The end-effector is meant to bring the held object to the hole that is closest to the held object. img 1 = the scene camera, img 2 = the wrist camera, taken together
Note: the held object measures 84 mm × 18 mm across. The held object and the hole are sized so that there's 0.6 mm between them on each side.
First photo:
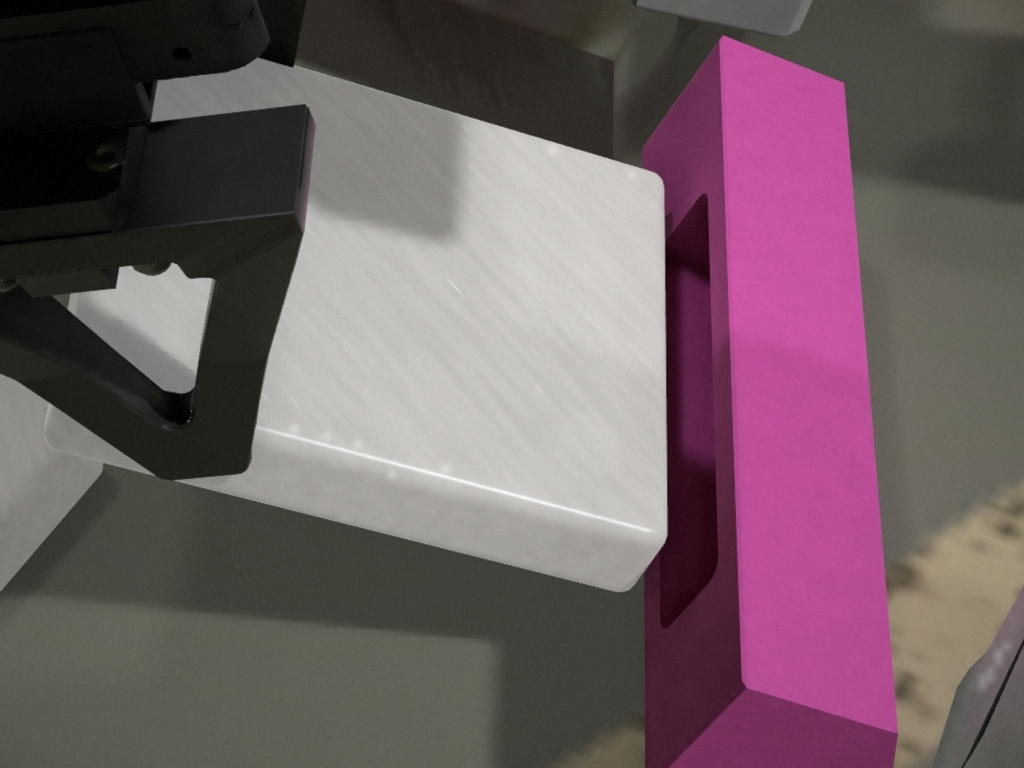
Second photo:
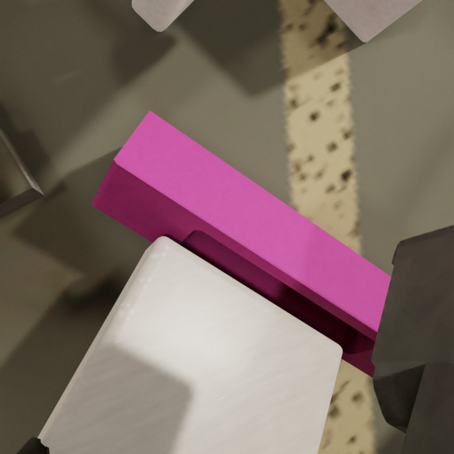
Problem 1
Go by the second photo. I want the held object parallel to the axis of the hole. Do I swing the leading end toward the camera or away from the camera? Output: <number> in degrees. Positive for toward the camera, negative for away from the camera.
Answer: -4.2
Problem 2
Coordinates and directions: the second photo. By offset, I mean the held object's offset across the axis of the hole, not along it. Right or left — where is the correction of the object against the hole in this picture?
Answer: Right
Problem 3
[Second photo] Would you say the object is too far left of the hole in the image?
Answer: Yes
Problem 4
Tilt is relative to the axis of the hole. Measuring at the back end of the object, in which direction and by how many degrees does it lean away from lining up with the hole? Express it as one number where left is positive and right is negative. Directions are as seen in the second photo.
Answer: +1.8°
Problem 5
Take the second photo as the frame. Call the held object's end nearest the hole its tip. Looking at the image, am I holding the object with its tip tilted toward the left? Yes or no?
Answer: No
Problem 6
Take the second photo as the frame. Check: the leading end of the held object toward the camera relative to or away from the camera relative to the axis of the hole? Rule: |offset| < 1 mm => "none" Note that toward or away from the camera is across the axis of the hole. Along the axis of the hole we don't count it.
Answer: away
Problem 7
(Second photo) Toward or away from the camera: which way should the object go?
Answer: Toward the camera
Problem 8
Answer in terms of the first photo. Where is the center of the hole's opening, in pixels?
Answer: [685, 399]
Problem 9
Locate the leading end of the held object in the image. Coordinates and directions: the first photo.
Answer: [650, 375]
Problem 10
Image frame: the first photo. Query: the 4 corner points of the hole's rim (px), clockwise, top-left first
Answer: [707, 185], [718, 572], [660, 636], [656, 253]
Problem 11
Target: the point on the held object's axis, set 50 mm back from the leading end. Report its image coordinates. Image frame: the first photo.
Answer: [375, 299]
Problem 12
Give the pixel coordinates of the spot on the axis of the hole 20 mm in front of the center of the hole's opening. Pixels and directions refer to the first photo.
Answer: [578, 363]
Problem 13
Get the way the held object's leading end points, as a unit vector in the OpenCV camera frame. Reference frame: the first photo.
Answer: [0.93, 0.25, 0.25]
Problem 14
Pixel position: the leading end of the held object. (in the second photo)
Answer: [248, 297]
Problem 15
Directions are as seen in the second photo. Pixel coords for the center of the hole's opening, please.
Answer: [280, 298]
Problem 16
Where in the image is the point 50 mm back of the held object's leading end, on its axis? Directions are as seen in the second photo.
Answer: [195, 430]
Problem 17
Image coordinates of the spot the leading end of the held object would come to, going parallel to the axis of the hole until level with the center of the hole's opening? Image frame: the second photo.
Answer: [250, 290]
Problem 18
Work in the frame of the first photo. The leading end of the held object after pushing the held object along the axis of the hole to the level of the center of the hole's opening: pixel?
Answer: [665, 381]
